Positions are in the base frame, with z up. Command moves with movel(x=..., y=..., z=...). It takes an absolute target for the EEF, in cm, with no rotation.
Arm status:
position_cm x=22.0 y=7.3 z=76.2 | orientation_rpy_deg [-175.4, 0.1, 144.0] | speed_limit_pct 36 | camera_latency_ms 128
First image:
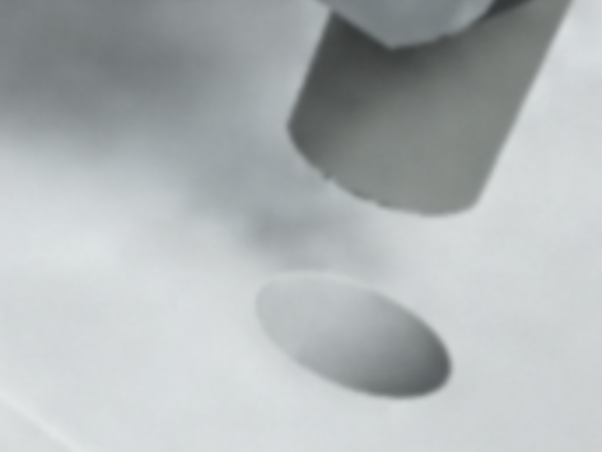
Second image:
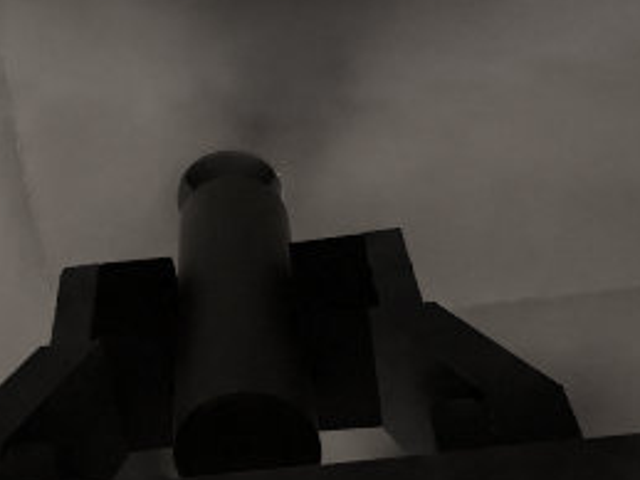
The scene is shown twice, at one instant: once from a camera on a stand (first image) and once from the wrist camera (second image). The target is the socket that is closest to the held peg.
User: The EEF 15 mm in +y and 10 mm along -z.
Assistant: movel(x=22.0, y=8.8, z=75.2)
